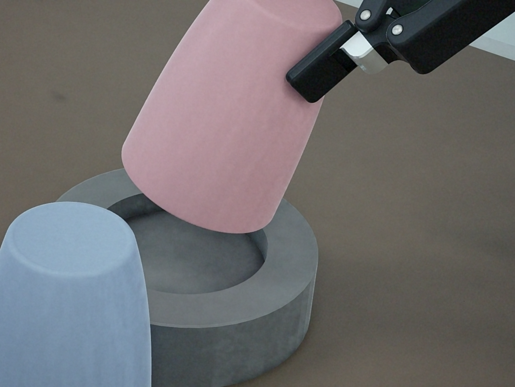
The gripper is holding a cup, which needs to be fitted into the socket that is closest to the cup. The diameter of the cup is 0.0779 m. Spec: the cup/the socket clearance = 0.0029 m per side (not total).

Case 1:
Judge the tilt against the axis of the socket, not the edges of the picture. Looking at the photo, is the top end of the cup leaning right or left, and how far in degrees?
Right, 18°
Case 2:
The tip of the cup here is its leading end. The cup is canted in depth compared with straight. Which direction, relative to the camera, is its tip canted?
Toward the camera
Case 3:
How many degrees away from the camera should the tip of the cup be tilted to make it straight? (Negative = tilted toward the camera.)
2°
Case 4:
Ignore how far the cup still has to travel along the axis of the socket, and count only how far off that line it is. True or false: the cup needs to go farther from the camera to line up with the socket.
False
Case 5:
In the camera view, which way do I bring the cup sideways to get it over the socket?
To the left
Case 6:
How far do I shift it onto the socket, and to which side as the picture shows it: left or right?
6.0 mm to the left
